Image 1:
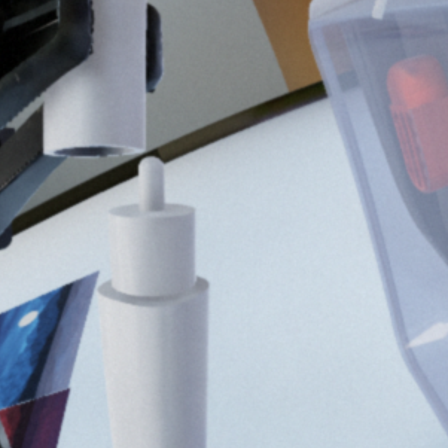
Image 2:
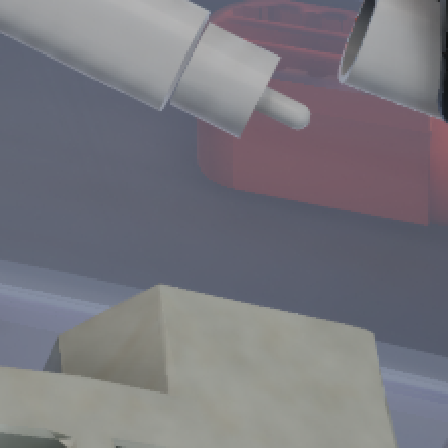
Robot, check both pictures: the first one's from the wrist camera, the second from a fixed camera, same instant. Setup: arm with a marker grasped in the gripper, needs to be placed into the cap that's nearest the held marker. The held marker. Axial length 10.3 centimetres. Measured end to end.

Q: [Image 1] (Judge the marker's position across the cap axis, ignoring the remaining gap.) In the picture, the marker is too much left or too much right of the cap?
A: Too much right
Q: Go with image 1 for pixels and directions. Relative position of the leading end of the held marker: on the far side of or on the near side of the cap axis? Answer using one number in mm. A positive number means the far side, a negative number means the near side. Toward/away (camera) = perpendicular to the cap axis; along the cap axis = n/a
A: -10
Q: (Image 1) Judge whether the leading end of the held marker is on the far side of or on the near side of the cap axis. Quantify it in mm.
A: 10 mm to the near side
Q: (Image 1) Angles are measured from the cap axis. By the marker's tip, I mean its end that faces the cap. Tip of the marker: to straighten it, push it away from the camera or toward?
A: Away
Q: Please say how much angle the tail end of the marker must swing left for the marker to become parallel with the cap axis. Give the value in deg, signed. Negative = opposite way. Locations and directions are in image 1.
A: +1.2
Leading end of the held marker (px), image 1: [151, 156]
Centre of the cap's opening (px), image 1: [94, 151]
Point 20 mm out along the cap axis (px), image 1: [97, 297]
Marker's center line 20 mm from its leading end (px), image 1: [155, 318]
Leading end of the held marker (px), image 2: [309, 122]
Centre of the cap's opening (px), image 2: [359, 30]
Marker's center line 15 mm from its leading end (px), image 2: [190, 64]
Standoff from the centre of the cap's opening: 2 mm
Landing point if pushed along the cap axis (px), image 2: [324, 127]
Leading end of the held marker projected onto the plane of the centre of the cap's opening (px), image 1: [151, 140]
